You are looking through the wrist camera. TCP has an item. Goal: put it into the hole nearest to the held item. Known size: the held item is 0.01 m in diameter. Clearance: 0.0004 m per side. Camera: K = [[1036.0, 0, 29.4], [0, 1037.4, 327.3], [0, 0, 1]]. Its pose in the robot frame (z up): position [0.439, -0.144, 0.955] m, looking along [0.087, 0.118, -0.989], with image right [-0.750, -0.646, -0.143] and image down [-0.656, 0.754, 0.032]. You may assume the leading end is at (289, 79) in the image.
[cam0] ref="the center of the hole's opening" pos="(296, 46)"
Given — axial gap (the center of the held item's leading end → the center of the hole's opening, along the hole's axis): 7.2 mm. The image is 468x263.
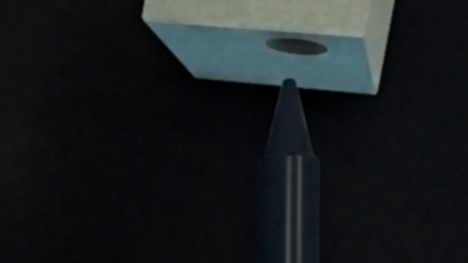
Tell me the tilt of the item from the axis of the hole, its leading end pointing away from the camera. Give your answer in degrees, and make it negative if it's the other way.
8
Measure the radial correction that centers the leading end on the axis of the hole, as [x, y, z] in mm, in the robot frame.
[-0.5, -0.3, -6.2]
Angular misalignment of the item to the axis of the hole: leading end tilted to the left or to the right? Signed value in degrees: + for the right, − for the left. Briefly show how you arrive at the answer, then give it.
Leading end at (289, 79)
20 mm back along its center line: (288, 194)
If it were straight, that would be at (268, 196)
The difference has a component of 19.5 px to the right
At about 6.02 px/mm, that's 19.5 / 6.02 = 3.2 mm
Its tail end leans asin(3.2 / 20) = 9° that way, so its leading end points to the left
Final answer: -9
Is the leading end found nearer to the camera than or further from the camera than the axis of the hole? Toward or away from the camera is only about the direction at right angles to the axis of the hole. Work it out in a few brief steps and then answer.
Leading end at (289, 79), hole at (296, 46)
Gap along the axis ≈ 7.2 mm
Pushed straight in, it lands at (296, 37)
Its miss has a component of 9.2 px nearer to the camera
Scale that way ≈ 1.46 px/mm
Offset = 9.2 / 1.46 = 6.3 mm
Final answer: nearer
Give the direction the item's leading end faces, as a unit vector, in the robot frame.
[0.63, -0.76, -0.15]
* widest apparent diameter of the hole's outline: 63 px
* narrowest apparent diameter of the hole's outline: 15 px
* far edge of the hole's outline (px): (294, 54)
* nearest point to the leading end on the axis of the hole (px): (288, 87)
